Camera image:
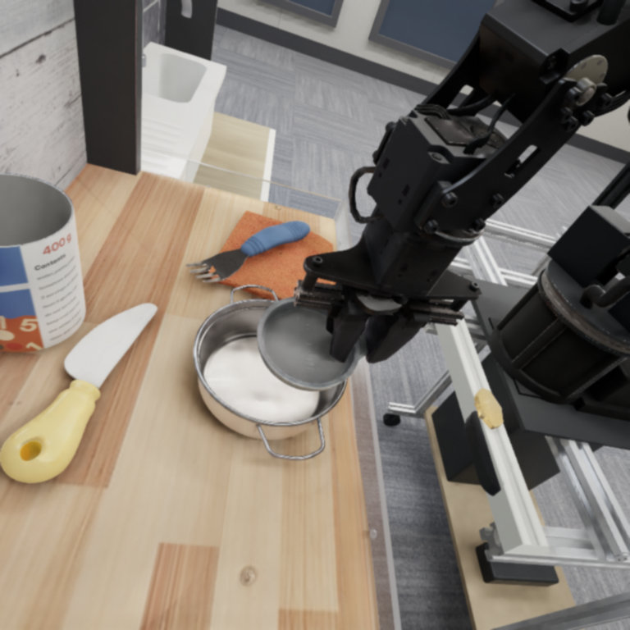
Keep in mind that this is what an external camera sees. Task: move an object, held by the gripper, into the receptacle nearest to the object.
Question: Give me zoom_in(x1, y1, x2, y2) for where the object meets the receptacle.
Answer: zoom_in(190, 140, 540, 490)
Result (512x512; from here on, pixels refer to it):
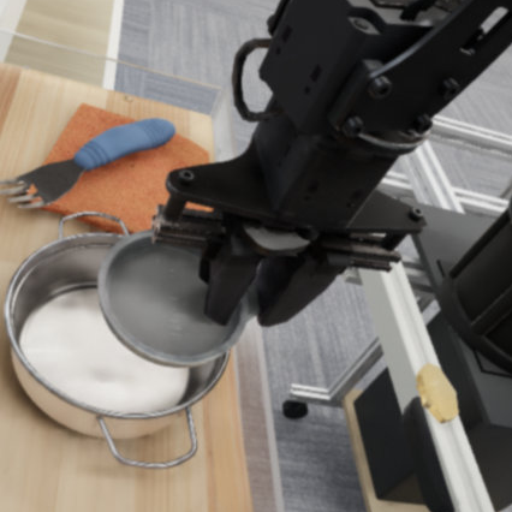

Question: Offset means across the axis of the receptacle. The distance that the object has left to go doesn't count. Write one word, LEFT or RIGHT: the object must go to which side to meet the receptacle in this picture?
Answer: LEFT

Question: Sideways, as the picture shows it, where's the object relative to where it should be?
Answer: Too far right

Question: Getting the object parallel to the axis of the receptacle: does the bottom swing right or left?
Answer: Right

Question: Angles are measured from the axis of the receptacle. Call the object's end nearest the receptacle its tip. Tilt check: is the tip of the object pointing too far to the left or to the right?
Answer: left

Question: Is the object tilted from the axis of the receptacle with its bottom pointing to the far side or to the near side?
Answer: Far side

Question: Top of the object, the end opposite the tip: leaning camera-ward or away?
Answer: Camera-ward

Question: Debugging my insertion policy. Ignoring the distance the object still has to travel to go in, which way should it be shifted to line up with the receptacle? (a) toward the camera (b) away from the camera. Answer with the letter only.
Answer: a

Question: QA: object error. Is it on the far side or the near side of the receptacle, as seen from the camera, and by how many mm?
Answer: Far side, 6.3 mm
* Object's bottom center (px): (170, 301)
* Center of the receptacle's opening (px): (123, 313)
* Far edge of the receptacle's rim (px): (154, 245)
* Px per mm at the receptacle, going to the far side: 1.8
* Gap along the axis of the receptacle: 11.1 mm
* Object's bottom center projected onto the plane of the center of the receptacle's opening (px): (162, 317)
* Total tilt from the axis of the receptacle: 8.1°
